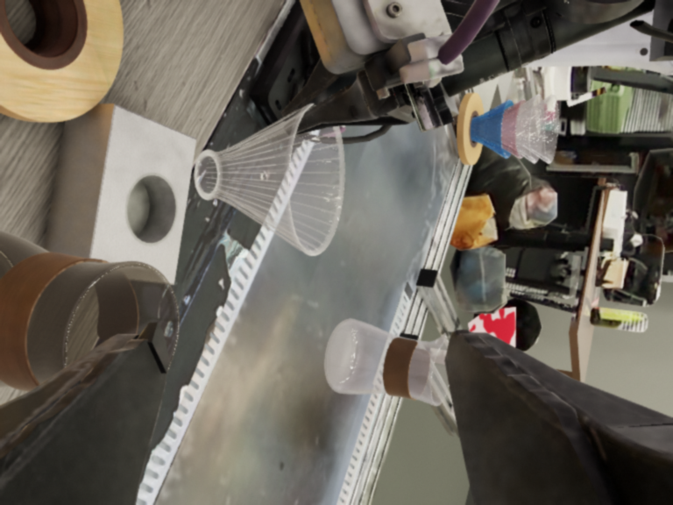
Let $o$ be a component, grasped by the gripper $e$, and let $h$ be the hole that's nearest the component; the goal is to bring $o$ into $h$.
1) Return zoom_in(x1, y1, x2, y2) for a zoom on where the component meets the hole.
zoom_in(60, 10, 400, 350)
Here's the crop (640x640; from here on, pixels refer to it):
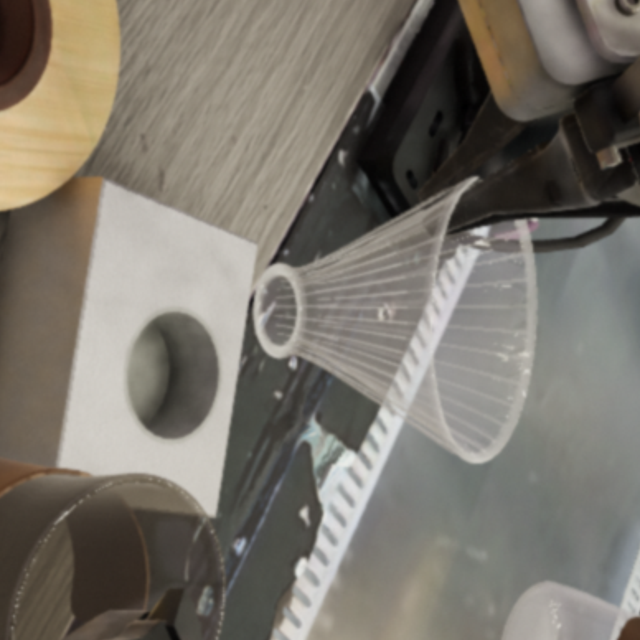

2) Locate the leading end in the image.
[277, 310]

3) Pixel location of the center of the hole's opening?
[175, 375]

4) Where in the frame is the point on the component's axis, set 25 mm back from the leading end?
[340, 313]

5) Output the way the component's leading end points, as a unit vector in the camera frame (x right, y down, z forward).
[-0.94, -0.07, 0.33]

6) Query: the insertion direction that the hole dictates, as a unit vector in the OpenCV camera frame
[-0.88, -0.09, 0.46]

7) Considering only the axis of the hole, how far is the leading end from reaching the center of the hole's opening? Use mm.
30.5 mm

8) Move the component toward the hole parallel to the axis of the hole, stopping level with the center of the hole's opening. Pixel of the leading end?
[211, 307]

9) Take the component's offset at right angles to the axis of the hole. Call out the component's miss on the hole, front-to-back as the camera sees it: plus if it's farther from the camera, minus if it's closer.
+17.2 mm

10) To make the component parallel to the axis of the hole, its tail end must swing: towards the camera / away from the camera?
towards

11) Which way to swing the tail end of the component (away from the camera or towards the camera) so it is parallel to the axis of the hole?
towards

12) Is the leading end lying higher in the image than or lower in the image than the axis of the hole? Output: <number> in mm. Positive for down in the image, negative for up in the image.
-25.4

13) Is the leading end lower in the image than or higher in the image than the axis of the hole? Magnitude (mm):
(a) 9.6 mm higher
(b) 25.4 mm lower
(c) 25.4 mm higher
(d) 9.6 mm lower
c

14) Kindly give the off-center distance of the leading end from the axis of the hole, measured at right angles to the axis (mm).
30.7

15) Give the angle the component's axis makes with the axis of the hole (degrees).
8
